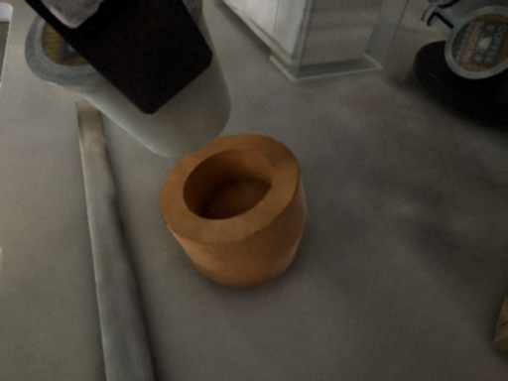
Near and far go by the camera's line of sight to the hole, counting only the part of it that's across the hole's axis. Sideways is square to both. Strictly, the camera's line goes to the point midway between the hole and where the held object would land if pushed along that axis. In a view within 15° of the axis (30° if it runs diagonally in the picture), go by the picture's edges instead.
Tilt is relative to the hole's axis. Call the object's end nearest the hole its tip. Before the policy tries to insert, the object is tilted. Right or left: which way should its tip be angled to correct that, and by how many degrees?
Left, 6.8 degrees
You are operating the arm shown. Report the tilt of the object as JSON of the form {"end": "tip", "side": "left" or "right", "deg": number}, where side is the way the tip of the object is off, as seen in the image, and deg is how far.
{"end": "tip", "side": "right", "deg": 6.8}
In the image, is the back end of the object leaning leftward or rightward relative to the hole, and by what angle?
Leftward, 6.8°
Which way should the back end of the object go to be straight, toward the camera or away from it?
Away from the camera, by 12.9°.
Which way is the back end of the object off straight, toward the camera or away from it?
Toward the camera, by 12.9°.
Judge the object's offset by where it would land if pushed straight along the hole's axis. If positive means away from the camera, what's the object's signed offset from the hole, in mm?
+5 mm
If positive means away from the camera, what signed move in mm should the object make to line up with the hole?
-5 mm
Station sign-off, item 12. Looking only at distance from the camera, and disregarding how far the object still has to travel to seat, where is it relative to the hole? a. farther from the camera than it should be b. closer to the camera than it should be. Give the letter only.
a
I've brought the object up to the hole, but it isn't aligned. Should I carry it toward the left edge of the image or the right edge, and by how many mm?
The right edge, 4 mm
